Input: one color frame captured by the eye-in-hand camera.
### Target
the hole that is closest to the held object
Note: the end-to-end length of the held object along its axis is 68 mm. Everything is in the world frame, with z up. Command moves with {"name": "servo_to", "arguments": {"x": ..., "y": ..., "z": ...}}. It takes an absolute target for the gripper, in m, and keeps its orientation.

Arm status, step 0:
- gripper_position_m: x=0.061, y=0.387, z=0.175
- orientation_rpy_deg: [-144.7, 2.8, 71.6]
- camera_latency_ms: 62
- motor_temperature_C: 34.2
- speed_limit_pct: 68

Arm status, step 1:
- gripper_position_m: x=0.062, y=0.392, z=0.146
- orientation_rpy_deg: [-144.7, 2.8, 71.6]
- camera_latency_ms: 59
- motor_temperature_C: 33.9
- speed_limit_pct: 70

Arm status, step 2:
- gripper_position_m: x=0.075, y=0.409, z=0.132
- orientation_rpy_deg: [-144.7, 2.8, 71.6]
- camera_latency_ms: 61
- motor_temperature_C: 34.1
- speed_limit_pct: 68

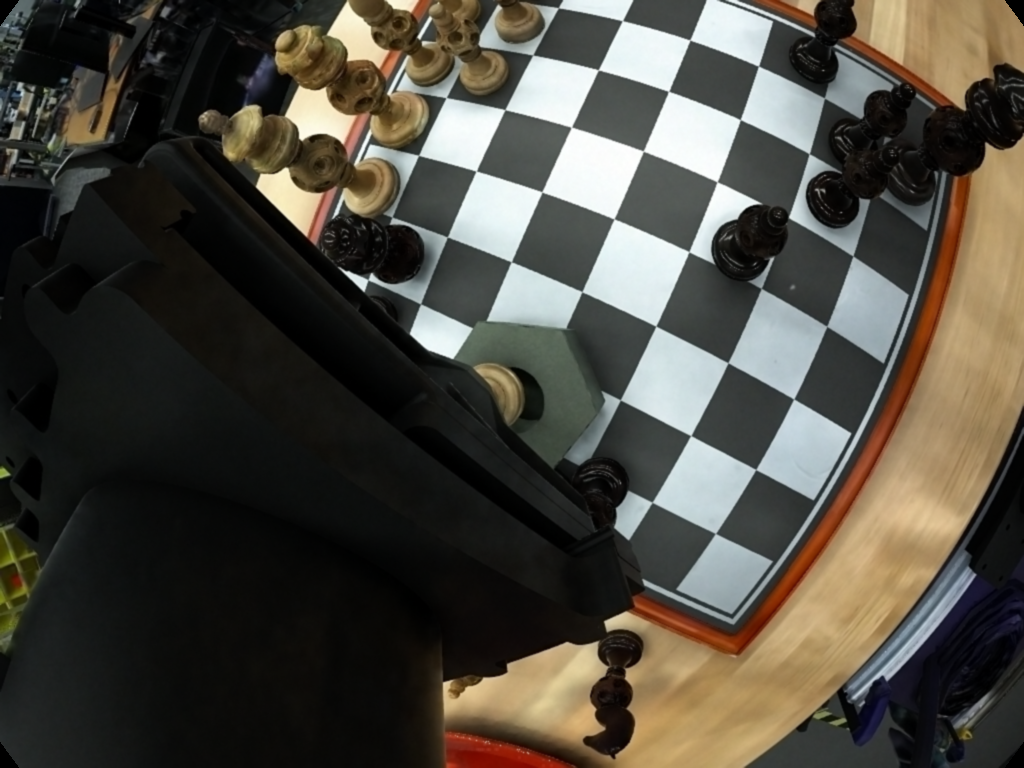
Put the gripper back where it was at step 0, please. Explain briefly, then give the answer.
Now at x=0.075, y=0.409, z=0.132
Move by x=-0.014, y=-0.022, z=0.043
x: 0.075 - 0.014 = 0.061
y: 0.409 - 0.022 = 0.387
z: 0.132 + 0.043 = 0.175
=> {"name": "servo_to", "arguments": {"x": 0.061, "y": 0.387, "z": 0.175}}
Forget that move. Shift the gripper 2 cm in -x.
{"name": "servo_to", "arguments": {"x": 0.055, "y": 0.409, "z": 0.132}}
